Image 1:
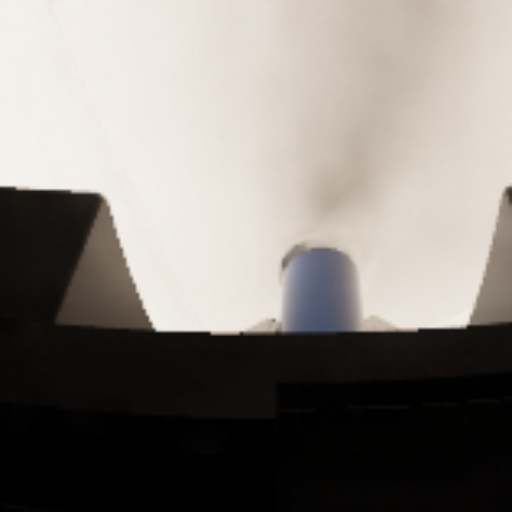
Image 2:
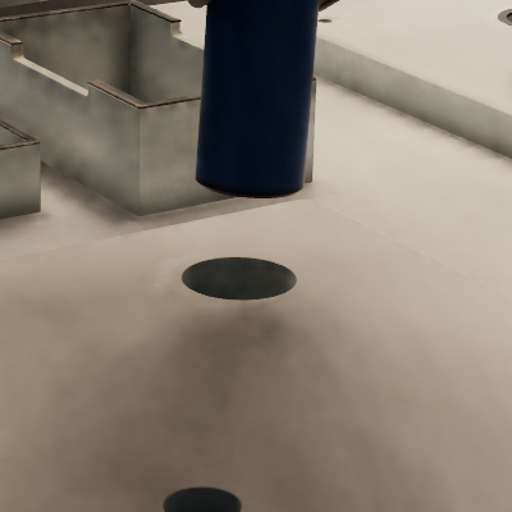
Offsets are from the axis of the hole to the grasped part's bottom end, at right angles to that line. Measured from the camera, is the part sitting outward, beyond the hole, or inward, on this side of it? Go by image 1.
Inward
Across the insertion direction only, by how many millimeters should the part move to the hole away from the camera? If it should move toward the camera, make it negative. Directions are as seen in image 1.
+5.2 mm
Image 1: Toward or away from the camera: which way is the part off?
Toward the camera
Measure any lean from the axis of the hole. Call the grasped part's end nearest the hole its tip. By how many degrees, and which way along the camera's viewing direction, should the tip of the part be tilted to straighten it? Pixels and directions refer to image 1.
4° away from the camera
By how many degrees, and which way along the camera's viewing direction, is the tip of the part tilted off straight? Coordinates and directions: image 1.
4° toward the camera
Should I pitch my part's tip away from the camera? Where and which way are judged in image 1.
Yes.
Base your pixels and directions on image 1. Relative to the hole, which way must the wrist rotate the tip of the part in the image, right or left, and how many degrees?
Left, 4 degrees
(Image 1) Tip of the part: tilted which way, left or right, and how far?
4° to the right
